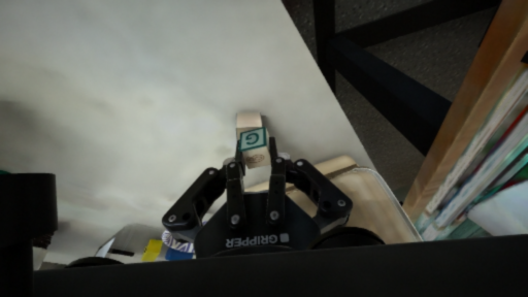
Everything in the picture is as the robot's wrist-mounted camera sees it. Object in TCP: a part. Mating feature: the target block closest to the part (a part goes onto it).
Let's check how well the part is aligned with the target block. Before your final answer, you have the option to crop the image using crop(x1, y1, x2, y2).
crop(200, 100, 310, 210)
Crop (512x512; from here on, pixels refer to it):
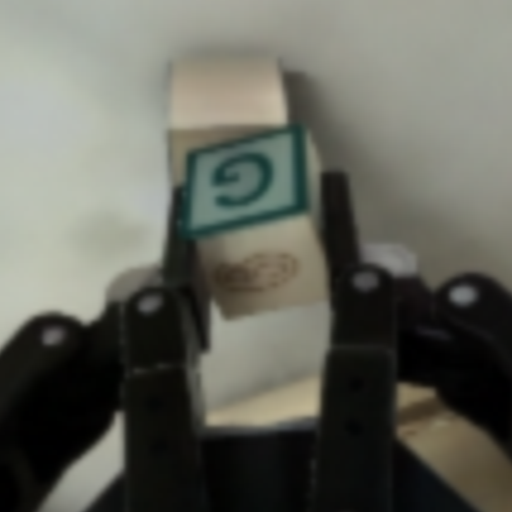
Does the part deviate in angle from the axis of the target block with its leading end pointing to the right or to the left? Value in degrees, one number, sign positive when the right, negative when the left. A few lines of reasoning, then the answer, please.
Leading end at [264, 179]
20 mm back along its center line: [263, 238]
If it were straight, that would be at [270, 235]
The difference has a component of 6.8 px to the left
At about 4.31 px/mm, that's 6.8 / 4.31 = 1.6 mm
Its tail end leans asin(1.6 / 20) = 5° that way, so its leading end points to the right
Final answer: 5
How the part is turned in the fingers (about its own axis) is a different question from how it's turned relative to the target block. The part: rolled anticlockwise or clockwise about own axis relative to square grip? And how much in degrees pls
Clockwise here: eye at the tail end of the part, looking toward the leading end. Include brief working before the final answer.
Across its leading end, its midline runs from [208, 193] to [322, 165]
Square in the fingers, that would run from [204, 183] to [324, 175]
So it's rolled about 13° anticlockwise
Final answer: Anticlockwise, 13 degrees
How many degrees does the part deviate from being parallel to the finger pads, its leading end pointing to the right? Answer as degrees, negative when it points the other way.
2
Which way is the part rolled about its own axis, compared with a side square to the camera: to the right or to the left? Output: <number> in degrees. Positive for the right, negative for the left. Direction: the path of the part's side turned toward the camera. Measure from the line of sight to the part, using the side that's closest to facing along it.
-19
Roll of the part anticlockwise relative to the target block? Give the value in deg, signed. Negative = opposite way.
20
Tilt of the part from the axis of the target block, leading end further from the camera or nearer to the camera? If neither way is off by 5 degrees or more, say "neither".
neither
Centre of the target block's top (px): [229, 174]
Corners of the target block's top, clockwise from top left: [164, 127], [291, 123], [287, 216], [171, 220]
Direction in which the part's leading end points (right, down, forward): [-0.02, -0.72, 0.69]
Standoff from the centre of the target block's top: 3.0 mm
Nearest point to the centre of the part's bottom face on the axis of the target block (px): [229, 182]
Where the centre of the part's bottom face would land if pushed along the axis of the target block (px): [263, 171]
